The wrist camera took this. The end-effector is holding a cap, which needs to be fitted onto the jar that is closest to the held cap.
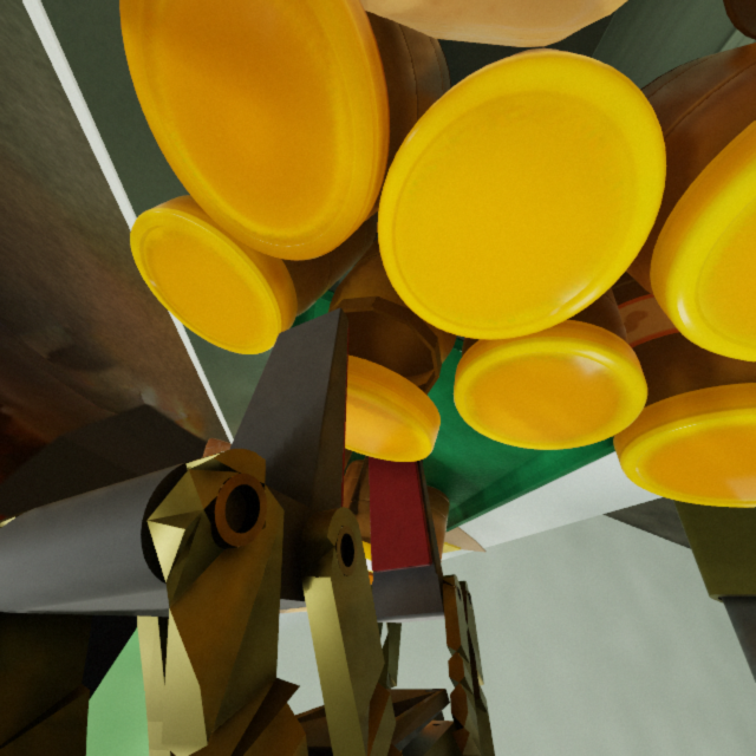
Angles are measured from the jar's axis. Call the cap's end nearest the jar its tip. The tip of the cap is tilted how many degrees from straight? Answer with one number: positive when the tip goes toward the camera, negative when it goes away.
+9°
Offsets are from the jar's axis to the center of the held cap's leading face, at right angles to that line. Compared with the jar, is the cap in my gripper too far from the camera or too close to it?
It's too far from the camera.
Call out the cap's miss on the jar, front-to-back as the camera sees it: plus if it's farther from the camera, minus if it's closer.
+6.0 mm
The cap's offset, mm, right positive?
2.8 mm
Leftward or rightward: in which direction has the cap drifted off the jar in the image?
Rightward
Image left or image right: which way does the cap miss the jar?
Image right
